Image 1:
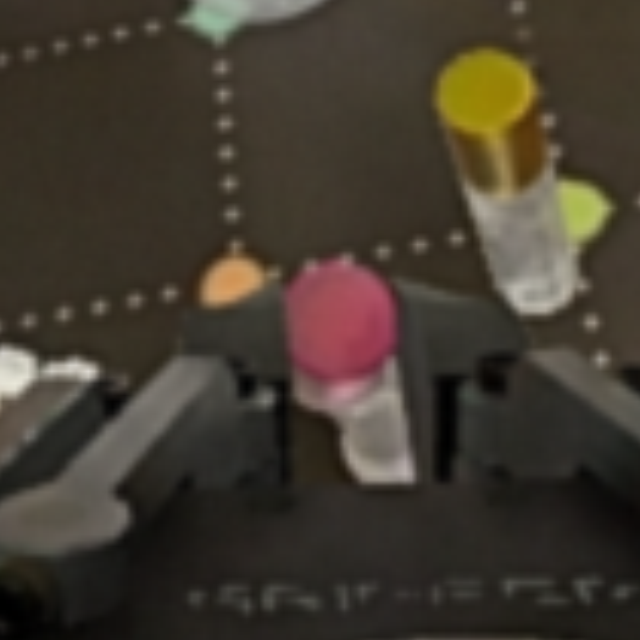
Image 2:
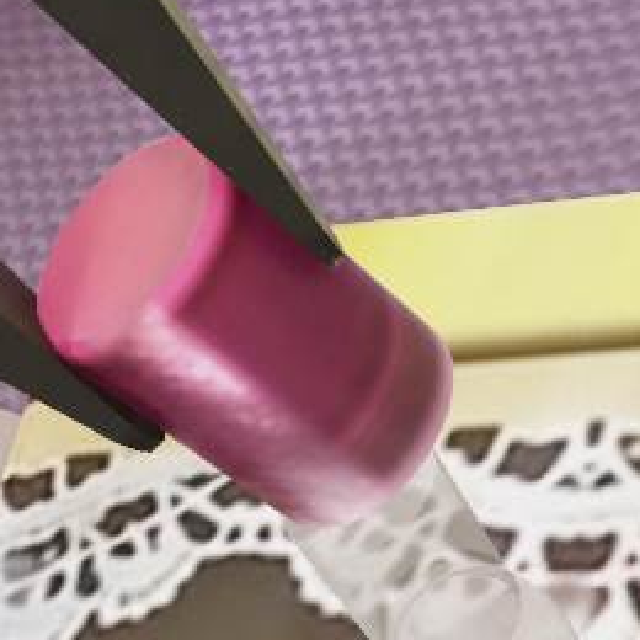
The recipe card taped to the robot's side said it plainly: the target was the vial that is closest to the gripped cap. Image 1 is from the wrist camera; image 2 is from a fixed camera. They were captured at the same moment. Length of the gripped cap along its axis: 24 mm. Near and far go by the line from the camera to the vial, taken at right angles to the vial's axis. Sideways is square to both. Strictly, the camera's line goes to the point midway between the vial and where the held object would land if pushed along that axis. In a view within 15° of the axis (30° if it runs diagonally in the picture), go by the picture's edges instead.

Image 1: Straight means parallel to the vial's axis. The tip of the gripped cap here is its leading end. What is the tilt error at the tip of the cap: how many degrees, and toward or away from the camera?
16° away from the camera
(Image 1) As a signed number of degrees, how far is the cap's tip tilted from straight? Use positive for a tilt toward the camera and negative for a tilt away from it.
-16°
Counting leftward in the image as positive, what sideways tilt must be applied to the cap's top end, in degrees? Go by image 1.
8°
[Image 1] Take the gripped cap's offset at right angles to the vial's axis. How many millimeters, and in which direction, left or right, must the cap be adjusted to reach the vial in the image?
1.9 mm, right
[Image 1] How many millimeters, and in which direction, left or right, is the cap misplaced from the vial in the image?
1.9 mm, left
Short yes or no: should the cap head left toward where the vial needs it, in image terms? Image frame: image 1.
No
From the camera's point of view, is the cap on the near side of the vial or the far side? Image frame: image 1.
The far side.
